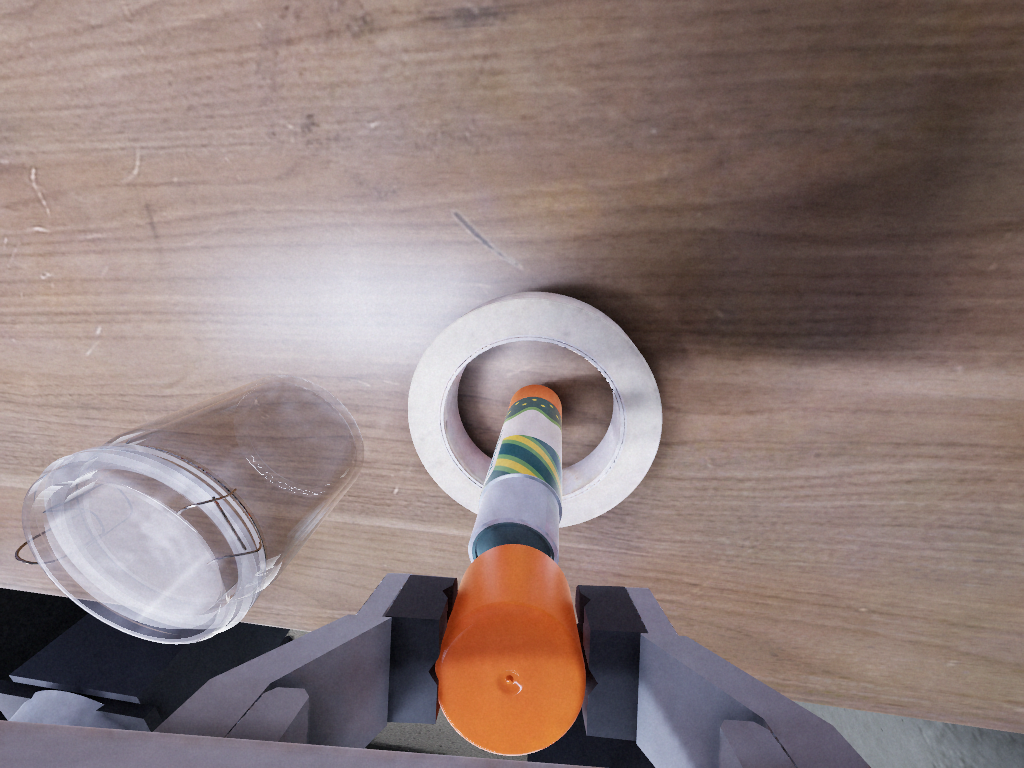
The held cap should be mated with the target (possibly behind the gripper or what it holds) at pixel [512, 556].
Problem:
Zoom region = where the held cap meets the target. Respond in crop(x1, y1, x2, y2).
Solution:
crop(410, 398, 780, 768)
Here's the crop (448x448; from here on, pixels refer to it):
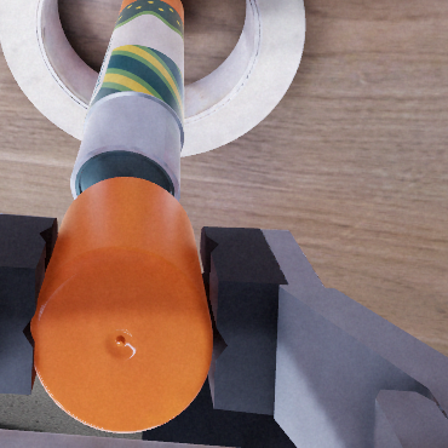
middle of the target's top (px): [124, 191]
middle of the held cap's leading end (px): [126, 244]
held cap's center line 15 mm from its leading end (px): [123, 298]
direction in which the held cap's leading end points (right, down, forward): [0.04, 0.00, 1.00]
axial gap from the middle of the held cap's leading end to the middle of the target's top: 12.3 mm
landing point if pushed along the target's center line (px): [132, 195]

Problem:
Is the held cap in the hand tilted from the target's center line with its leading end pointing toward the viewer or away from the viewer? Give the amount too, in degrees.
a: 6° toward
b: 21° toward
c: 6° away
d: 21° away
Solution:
d

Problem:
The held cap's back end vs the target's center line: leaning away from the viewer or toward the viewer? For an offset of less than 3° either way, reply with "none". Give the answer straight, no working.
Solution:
toward

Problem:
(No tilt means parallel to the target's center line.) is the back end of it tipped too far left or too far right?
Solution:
right

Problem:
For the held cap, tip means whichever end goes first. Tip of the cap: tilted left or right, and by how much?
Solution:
Left by 2°
